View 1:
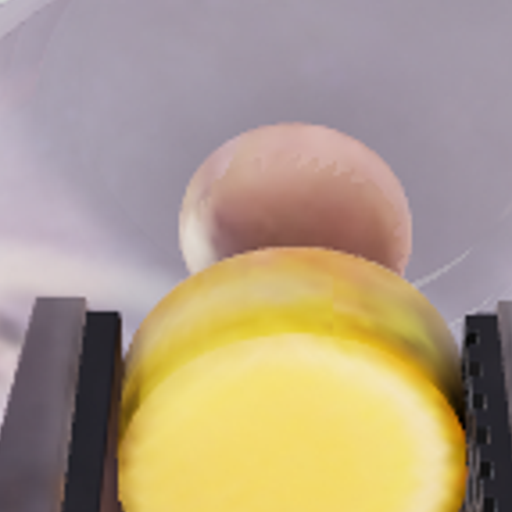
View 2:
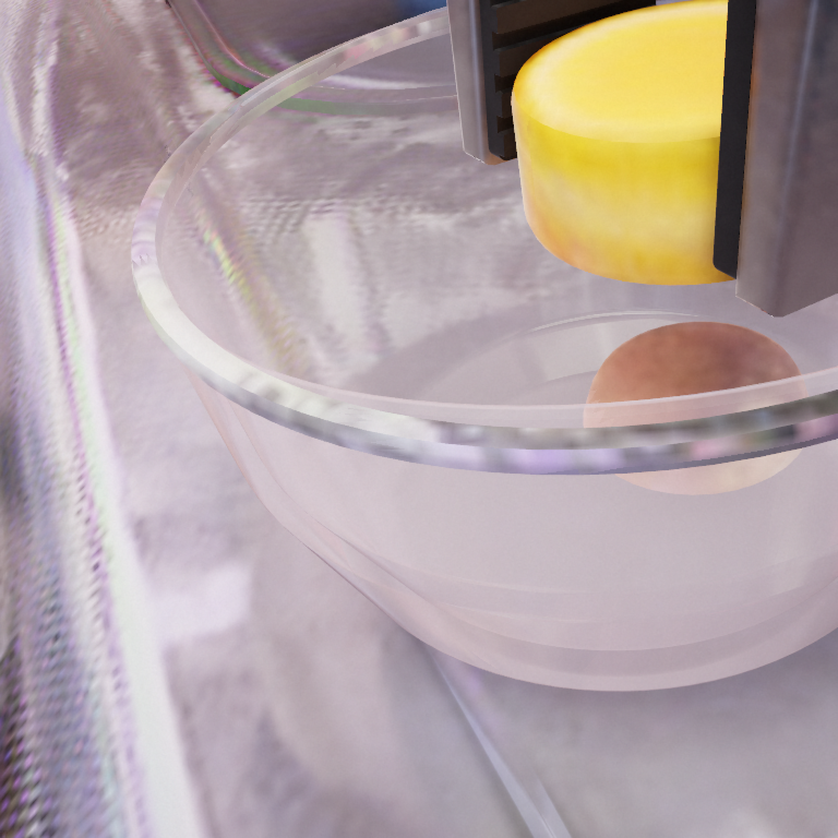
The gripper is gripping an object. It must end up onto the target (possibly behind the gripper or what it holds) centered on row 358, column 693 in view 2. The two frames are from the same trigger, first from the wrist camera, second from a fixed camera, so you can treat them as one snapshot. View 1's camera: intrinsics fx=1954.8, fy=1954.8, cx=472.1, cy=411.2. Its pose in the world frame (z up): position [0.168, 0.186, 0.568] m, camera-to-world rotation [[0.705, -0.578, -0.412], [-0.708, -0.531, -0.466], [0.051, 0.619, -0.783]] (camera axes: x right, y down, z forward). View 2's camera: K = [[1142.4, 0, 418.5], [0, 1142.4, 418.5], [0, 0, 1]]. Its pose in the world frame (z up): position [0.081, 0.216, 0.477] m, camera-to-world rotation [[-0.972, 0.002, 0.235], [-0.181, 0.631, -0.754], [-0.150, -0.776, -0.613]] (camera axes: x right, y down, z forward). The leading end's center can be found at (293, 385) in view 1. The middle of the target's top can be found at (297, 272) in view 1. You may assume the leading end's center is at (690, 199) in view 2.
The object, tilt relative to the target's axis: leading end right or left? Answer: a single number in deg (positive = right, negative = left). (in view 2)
2
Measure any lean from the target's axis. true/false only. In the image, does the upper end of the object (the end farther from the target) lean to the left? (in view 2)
true
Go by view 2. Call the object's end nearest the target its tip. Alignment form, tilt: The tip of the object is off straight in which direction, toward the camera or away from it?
The tip is off straight by 2° away from the camera.
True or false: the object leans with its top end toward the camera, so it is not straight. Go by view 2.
True
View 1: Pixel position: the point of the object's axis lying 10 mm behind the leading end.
(291, 448)
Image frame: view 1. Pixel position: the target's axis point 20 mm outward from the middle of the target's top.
(293, 391)
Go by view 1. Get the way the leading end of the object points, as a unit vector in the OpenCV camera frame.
[-0.06, -0.58, 0.81]
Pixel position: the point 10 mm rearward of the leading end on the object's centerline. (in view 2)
(686, 104)
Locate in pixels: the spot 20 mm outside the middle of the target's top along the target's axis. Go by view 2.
(693, 192)
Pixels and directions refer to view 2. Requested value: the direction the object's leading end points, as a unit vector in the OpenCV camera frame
[0.19, 0.76, 0.63]
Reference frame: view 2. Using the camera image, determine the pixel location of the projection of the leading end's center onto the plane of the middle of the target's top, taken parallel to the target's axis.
(691, 359)
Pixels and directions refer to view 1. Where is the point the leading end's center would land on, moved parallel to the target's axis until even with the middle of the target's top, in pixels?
(297, 269)
